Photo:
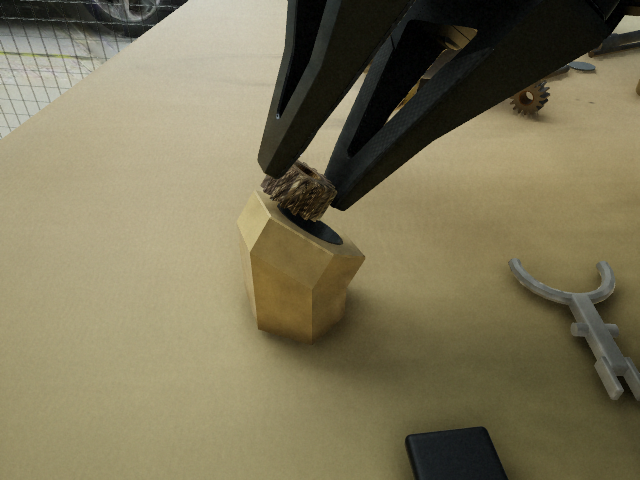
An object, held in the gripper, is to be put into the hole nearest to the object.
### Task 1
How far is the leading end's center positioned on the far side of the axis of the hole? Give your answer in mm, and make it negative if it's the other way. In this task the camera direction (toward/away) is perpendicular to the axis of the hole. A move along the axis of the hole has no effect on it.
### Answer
-3
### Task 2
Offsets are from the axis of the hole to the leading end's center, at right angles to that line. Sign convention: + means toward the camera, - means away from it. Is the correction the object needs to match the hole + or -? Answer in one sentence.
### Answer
The correction is -.
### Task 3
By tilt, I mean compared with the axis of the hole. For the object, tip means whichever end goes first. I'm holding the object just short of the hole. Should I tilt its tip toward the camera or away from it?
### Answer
Toward the camera.
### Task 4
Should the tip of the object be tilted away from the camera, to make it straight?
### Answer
No
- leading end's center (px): [290, 201]
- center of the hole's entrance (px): [310, 223]
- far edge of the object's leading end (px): [296, 194]
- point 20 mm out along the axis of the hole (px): [343, 168]
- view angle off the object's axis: 74°
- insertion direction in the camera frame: [-0.51, 0.83, 0.24]
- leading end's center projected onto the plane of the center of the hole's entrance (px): [285, 211]
